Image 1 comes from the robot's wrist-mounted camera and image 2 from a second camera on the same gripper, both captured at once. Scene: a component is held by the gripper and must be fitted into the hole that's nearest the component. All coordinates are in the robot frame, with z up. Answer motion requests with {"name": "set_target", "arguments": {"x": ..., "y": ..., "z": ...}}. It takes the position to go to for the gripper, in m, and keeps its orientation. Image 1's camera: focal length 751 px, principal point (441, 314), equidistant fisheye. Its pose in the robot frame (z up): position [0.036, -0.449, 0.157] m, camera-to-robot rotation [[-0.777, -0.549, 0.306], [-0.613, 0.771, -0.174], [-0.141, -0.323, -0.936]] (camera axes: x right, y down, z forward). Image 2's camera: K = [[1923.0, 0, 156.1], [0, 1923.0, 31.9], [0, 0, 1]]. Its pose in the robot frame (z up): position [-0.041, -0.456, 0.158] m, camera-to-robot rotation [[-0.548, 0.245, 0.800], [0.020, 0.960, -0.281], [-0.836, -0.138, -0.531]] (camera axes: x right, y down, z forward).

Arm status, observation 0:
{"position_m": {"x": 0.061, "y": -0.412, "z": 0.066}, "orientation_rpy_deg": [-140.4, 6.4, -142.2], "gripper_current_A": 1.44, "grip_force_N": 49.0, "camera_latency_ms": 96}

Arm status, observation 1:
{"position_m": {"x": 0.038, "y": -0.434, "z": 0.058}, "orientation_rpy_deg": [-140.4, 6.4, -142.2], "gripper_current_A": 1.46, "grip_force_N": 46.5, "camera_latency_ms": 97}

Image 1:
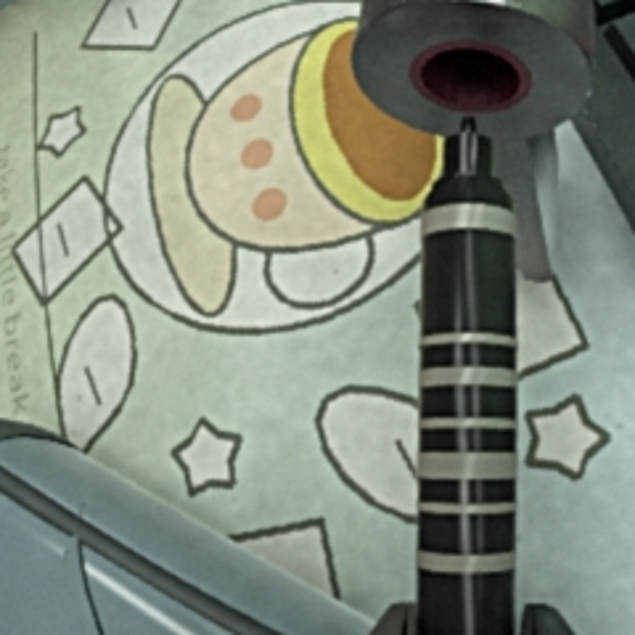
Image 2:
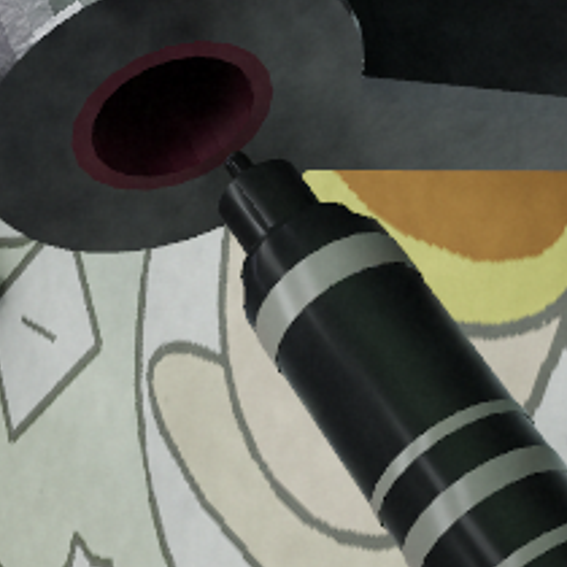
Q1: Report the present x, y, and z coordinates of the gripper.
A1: {"x": 0.038, "y": -0.434, "z": 0.058}
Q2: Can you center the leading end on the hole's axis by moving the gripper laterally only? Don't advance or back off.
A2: {"name": "set_target", "arguments": {"x": 0.037, "y": -0.434, "z": 0.063}}
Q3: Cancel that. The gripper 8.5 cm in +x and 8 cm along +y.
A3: {"name": "set_target", "arguments": {"x": 0.123, "y": -0.354, "z": 0.058}}
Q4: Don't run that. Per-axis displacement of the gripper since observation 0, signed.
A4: {"x": -0.023, "y": -0.022, "z": -0.008}
